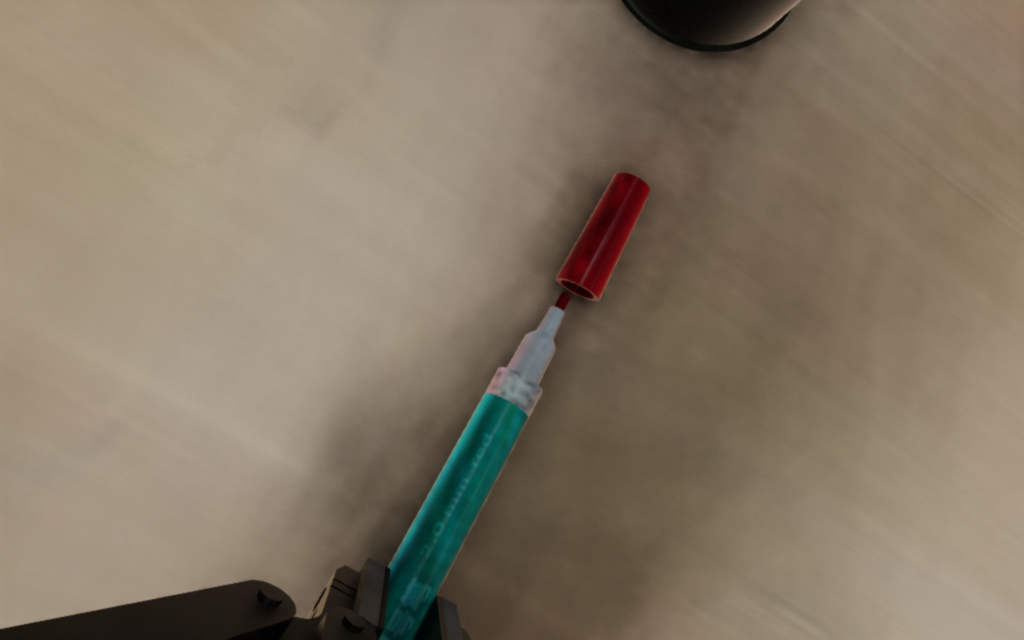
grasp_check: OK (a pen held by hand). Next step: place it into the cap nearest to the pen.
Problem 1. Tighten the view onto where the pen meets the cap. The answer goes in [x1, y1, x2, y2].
[510, 260, 640, 390]
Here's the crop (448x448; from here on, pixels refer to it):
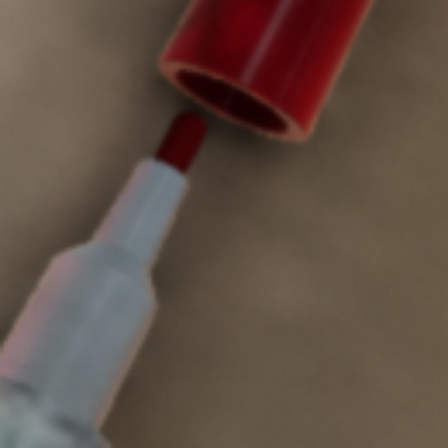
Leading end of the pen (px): (196, 115)
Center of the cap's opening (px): (231, 101)
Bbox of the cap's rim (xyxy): [176, 70, 287, 131]
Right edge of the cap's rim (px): (287, 130)
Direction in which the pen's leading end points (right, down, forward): [0.46, -0.82, 0.33]
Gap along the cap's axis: 3.6 mm
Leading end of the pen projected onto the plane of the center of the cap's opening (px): (213, 83)
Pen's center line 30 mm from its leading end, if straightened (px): (54, 386)

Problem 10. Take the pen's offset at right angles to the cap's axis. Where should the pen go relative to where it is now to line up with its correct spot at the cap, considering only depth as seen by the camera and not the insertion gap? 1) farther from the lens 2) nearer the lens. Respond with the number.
1

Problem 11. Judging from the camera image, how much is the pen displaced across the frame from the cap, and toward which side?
2.4 mm toward the left

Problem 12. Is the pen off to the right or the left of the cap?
It's off to the left.

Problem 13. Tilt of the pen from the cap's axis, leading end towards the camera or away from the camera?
Away
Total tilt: 12 deg
